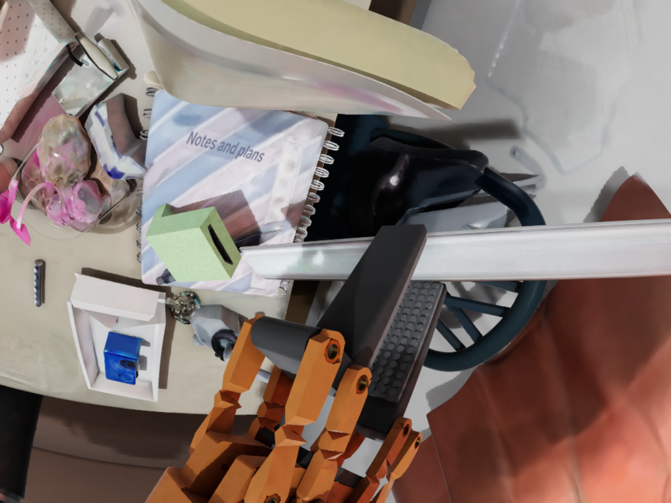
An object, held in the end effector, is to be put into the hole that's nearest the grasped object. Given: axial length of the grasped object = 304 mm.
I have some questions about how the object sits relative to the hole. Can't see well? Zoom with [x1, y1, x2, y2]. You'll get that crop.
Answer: [110, 180, 370, 440]
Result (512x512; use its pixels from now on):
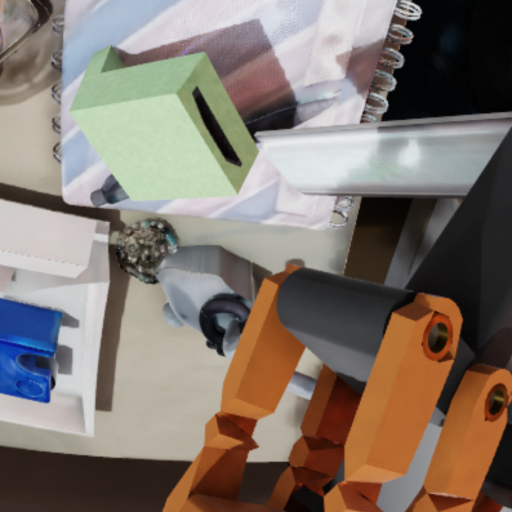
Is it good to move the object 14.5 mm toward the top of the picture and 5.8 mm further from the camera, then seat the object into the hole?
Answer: Not yet. Tilt the object's tail end 20.1° further from the camera, pivoting on its leading end. Then make that move, and guide it straight in.
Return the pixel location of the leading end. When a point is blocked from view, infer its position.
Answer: [279, 166]
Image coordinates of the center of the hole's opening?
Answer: [216, 132]
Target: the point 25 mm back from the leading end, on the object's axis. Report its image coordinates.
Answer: [328, 165]
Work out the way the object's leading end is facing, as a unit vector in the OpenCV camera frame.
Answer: [-0.80, 0.04, 0.59]
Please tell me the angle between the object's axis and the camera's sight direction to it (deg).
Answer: 38.9
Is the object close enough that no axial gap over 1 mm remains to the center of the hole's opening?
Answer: No
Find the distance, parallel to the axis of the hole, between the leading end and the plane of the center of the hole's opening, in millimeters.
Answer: 30.5 mm
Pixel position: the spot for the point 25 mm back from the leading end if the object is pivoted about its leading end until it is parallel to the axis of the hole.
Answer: [344, 161]
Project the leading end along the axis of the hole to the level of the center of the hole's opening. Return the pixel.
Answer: [211, 171]
